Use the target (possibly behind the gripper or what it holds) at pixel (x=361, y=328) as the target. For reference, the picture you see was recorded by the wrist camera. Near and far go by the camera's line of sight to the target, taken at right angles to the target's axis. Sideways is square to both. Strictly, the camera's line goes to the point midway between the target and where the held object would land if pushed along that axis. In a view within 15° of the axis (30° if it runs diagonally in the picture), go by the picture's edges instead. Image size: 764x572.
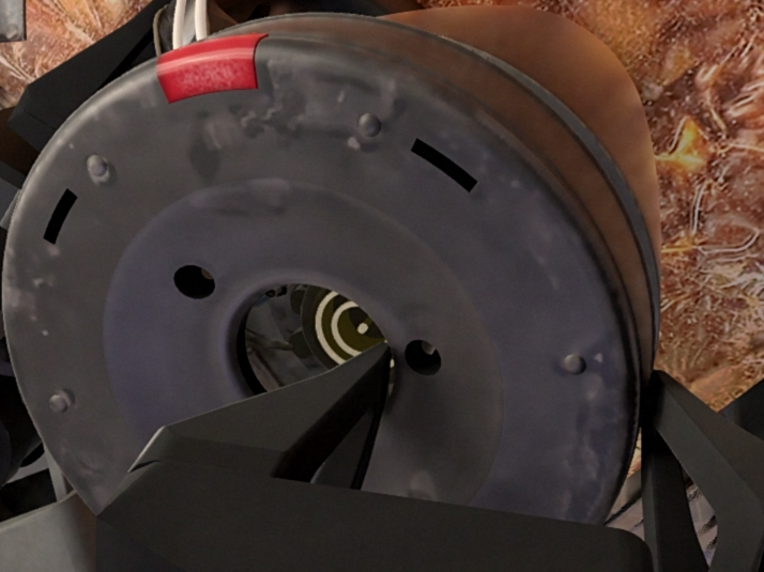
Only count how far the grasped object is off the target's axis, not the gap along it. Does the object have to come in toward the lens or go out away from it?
out
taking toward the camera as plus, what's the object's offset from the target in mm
+2.6 mm
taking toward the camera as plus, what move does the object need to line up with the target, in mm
-2.6 mm
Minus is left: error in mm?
-4.1 mm
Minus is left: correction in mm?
4.1 mm
